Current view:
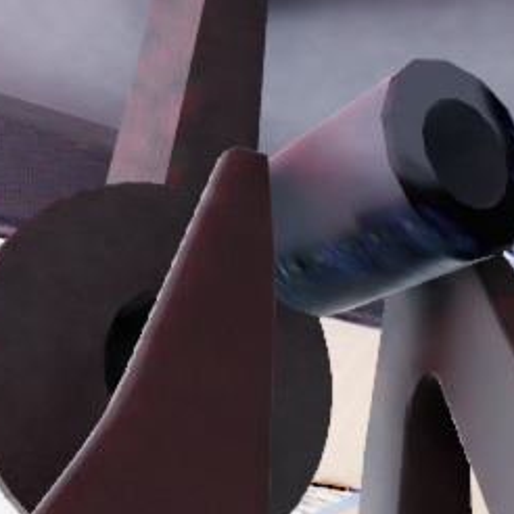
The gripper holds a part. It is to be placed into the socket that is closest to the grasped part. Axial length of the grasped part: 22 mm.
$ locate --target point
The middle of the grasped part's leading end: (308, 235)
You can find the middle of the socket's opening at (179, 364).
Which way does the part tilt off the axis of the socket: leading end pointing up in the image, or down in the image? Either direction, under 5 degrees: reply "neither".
neither
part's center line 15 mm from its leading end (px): (408, 180)
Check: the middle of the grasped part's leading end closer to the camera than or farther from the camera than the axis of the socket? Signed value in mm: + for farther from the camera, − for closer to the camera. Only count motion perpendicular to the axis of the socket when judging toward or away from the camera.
-0.4
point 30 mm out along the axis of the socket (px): (333, 294)
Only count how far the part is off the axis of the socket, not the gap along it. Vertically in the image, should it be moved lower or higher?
Lower
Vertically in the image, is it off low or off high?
High
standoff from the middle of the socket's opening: 31.1 mm
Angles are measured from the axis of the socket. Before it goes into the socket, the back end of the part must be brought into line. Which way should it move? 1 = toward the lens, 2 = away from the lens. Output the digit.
2
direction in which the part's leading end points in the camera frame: [-0.64, 0.29, 0.72]
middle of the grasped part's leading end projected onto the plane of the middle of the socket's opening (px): (153, 321)
